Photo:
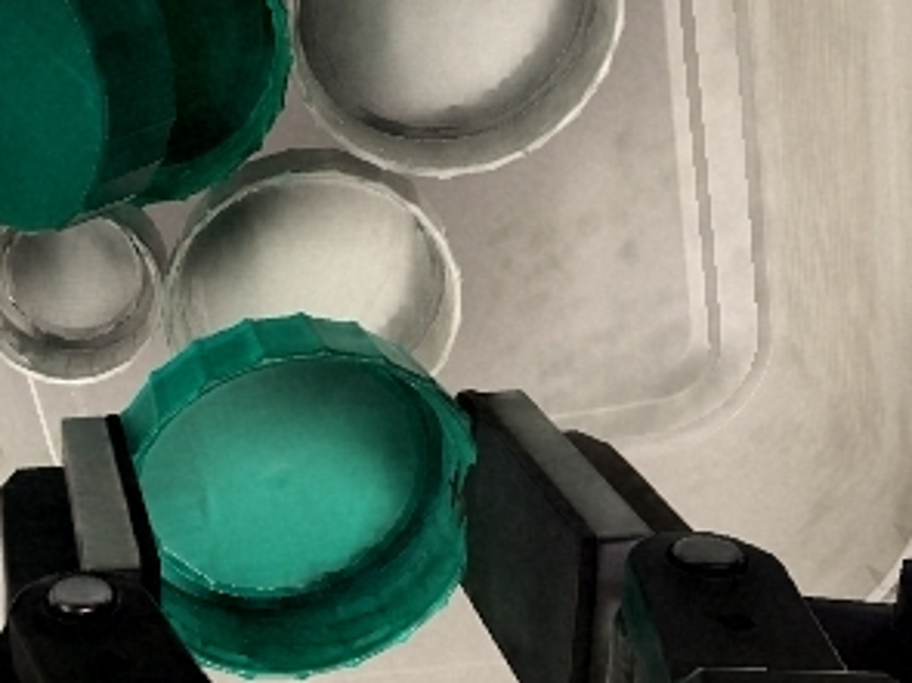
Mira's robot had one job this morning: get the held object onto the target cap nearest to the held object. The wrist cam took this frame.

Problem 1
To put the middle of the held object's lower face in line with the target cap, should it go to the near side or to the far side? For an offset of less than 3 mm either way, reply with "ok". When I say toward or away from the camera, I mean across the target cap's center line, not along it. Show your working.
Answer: Leading end at [277, 469], target cap at [309, 310]
Gap along the axis ≈ 39.7 mm
Pushed straight on, it lands at [281, 324]
Its miss has a component of 13.5 px to the far side
Scale that way ≈ 6.71 px/mm
Offset = 13.5 / 6.71 = 2.0 mm
Final answer: ok
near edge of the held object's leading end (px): [277, 308]
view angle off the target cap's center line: 24°
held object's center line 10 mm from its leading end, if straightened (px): [275, 516]
